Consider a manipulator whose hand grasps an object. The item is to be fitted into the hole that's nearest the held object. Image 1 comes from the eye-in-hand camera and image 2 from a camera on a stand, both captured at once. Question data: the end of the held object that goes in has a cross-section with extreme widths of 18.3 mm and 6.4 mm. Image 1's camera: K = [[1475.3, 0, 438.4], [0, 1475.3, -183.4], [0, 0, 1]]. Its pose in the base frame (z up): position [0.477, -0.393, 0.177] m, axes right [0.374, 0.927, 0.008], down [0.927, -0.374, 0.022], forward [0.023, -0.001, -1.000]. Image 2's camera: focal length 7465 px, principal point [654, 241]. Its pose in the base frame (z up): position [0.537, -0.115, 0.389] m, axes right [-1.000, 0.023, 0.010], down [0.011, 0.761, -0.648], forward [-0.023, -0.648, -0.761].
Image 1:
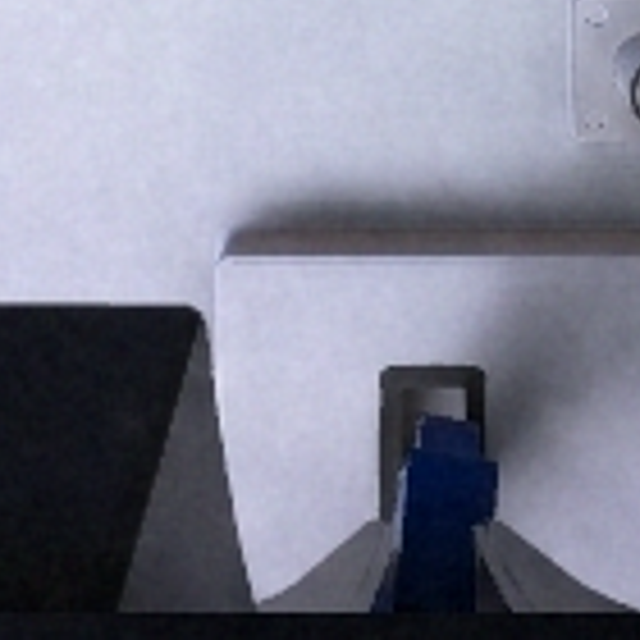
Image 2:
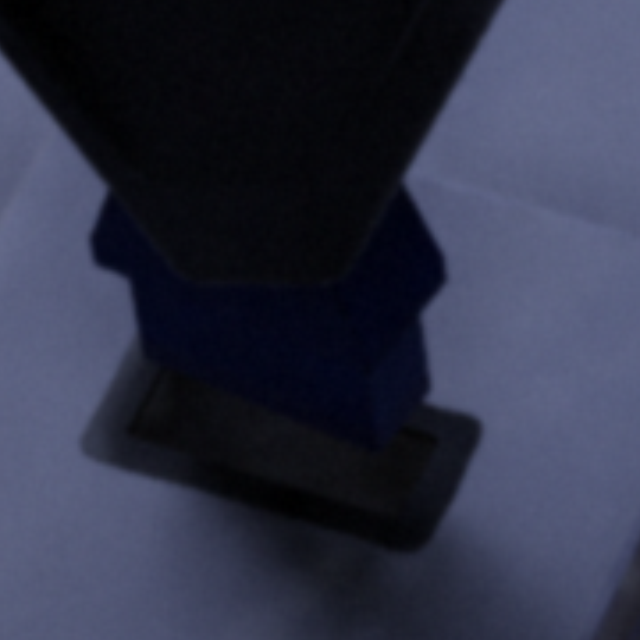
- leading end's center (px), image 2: [286, 372]
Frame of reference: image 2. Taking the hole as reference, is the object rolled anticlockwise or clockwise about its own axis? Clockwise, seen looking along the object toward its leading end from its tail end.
clockwise
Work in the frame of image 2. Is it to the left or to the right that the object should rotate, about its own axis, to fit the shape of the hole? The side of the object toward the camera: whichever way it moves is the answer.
right
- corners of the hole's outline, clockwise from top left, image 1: [400, 386], [465, 387], [464, 554], [398, 554]
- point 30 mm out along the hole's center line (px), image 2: [269, 133]
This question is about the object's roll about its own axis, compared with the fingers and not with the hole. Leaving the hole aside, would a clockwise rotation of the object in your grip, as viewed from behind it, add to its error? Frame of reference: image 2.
Yes
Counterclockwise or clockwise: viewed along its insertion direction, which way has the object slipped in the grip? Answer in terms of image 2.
It has slipped clockwise in the grip.
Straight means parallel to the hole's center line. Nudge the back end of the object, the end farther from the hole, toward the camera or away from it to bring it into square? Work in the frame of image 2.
Toward the camera
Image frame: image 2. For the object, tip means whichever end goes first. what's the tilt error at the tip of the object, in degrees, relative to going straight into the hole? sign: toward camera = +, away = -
+3°
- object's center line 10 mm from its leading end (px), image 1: [434, 550]
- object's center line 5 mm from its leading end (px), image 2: [278, 320]
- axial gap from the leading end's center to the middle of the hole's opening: 7 mm
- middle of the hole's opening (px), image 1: [432, 470]
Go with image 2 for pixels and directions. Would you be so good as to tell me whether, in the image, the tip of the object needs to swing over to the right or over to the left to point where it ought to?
It needs to swing 5° over to the left.
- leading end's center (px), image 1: [435, 495]
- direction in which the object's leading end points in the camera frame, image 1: [0.00, -0.12, 0.99]
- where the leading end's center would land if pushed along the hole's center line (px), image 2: [289, 442]
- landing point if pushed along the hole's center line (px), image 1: [434, 465]
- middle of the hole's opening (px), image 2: [282, 435]
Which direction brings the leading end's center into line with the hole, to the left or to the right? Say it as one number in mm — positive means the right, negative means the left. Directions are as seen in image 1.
0
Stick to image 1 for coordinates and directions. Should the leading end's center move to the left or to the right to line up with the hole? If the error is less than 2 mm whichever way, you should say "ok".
ok
